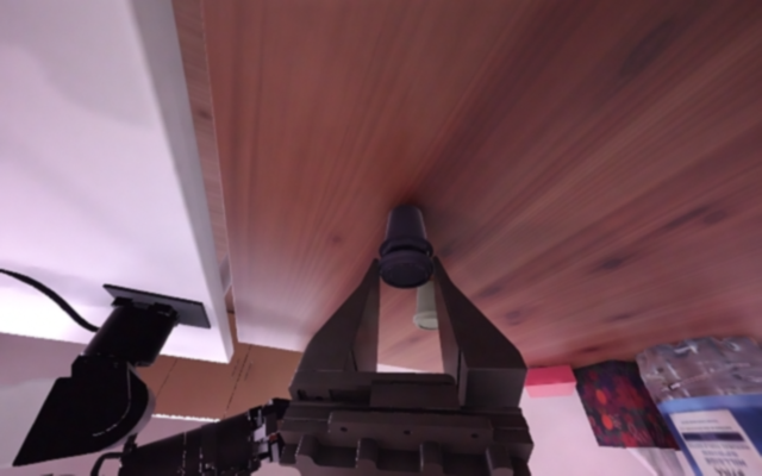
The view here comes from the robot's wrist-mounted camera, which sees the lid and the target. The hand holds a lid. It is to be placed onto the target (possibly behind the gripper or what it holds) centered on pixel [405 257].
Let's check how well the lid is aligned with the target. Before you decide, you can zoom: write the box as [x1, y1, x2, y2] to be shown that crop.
[340, 190, 460, 310]
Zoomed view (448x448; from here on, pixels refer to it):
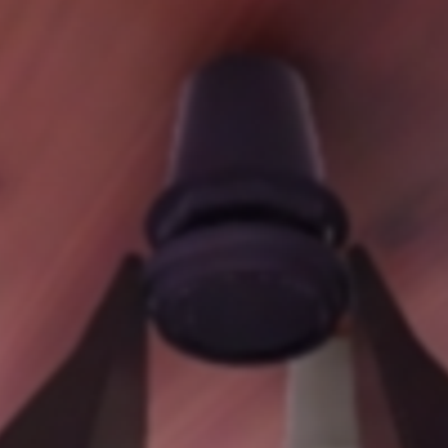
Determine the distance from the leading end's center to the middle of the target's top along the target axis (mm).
5.7 mm
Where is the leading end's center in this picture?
[244, 286]
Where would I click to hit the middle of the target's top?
[245, 251]
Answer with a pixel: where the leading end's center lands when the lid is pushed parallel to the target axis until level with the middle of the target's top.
[244, 258]
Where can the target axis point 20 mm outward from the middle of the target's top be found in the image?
[247, 353]
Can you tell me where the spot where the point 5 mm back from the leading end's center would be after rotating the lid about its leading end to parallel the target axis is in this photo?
[244, 311]
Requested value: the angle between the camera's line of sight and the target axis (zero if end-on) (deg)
54.5°
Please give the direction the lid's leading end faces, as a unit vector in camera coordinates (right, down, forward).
[0.05, -0.76, 0.65]
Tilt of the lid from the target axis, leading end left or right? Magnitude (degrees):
Left, 0.3°
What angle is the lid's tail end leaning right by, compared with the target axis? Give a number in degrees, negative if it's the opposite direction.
0.3
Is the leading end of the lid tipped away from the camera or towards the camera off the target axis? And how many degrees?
Away, 0.7°
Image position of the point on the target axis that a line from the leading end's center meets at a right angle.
[245, 278]
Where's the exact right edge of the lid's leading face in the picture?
[352, 285]
